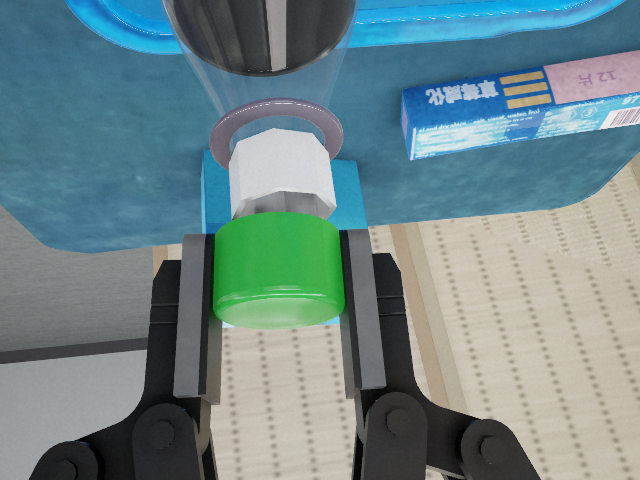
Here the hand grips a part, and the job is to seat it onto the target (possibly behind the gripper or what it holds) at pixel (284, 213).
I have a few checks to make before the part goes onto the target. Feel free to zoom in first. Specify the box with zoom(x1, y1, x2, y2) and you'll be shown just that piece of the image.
zoom(140, 130, 380, 370)
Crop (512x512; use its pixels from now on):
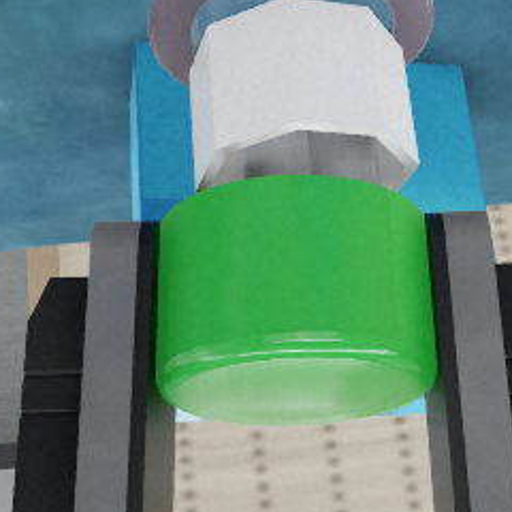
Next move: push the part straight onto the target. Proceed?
No. Tilt the part's rear end 3 degrees to the right, pivoting on its leading end. Shift the part 2.2 mm to the right and 5.3 mm nearer to the camera. Then guide it straight on.
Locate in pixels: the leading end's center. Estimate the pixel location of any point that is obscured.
(294, 234)
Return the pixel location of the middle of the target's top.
(307, 178)
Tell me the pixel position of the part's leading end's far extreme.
(299, 282)
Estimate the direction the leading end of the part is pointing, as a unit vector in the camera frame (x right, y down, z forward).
[-0.06, -0.91, 0.40]
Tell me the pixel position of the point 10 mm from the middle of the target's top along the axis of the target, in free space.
(316, 259)
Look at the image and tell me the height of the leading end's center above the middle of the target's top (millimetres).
4.3
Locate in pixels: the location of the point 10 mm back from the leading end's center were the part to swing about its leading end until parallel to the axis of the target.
(301, 315)
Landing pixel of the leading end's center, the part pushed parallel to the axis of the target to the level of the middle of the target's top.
(290, 201)
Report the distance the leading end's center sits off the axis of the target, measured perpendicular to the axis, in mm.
5.7
